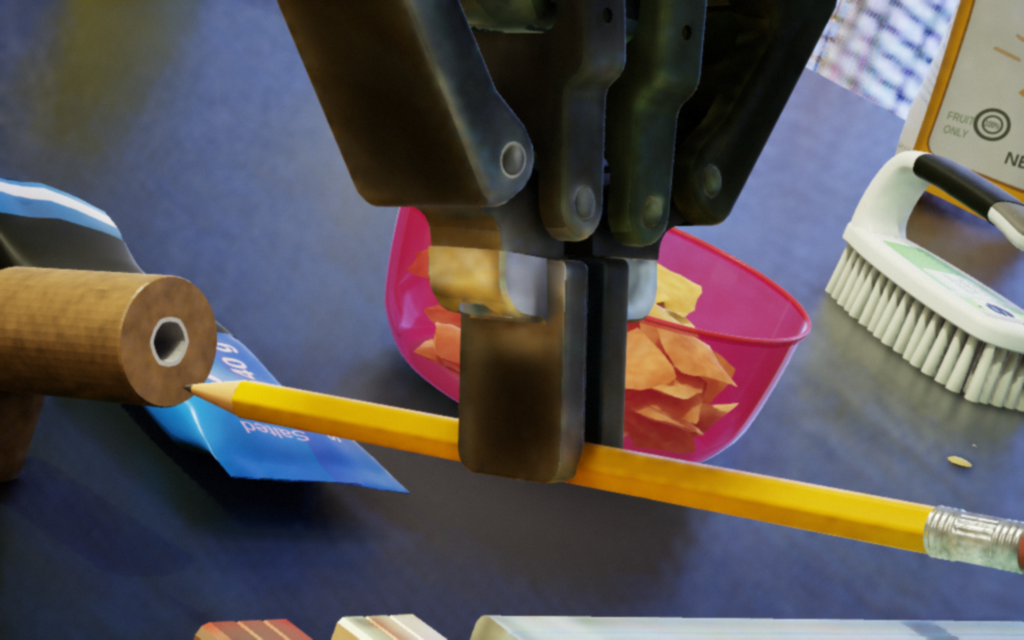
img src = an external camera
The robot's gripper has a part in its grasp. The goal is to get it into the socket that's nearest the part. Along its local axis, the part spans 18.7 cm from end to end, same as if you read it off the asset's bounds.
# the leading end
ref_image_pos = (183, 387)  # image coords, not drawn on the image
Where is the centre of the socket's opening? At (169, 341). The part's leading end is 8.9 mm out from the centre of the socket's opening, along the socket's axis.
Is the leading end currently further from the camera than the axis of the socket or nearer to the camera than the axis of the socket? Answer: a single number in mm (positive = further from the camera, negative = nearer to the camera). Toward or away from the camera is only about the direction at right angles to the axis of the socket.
-3.5
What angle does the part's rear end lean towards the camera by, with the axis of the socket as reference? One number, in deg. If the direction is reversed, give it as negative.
0
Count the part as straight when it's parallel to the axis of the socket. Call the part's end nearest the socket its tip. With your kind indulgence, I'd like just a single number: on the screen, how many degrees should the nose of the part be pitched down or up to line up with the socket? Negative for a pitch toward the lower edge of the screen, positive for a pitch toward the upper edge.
-4°
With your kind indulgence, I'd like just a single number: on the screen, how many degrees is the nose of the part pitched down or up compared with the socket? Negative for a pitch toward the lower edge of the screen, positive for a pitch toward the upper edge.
+4°
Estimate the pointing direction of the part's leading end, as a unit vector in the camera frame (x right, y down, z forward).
[-0.76, -0.11, 0.64]
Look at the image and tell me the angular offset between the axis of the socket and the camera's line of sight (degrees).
43 deg
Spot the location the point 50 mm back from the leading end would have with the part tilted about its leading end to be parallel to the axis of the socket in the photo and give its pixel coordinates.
(377, 406)
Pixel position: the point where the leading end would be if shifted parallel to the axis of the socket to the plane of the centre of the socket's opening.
(151, 384)
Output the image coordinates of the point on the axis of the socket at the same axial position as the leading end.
(201, 344)
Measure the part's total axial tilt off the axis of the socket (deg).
4 deg
